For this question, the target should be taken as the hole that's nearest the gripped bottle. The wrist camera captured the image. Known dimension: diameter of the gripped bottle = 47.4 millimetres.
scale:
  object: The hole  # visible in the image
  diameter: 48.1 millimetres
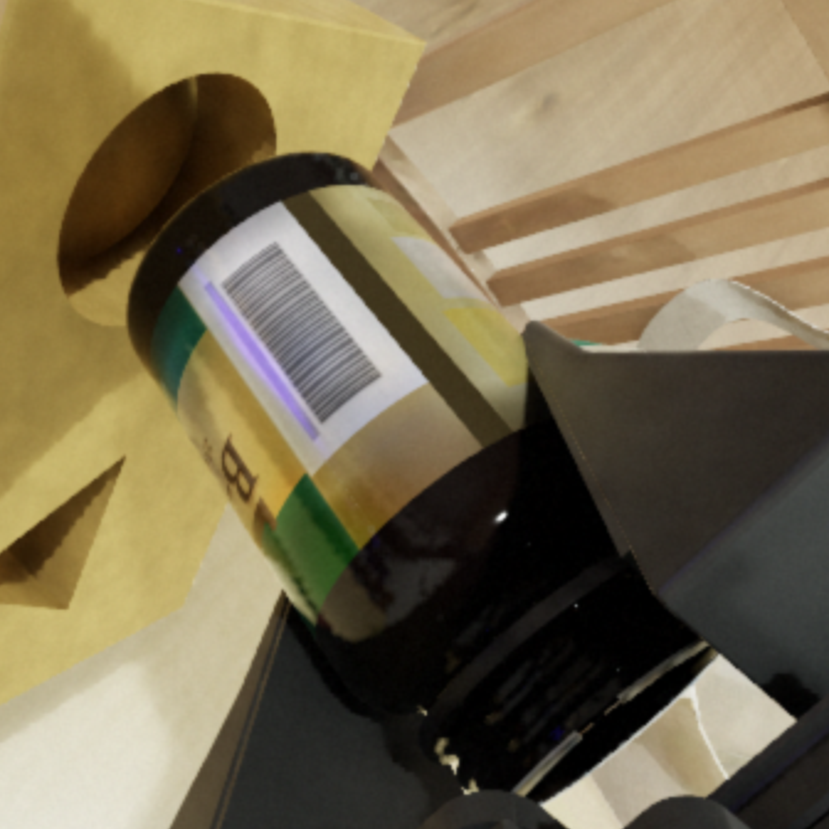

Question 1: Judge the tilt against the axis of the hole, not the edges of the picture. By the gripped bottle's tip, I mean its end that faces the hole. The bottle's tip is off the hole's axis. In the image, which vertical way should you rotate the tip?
Down
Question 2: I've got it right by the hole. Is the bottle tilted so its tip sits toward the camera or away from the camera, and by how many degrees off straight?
Tip away from the camera, 8°
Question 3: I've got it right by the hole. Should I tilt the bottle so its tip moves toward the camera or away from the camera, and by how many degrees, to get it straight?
Tip toward the camera, 8°
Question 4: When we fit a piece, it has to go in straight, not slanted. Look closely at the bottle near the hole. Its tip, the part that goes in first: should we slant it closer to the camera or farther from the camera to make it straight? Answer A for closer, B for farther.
A
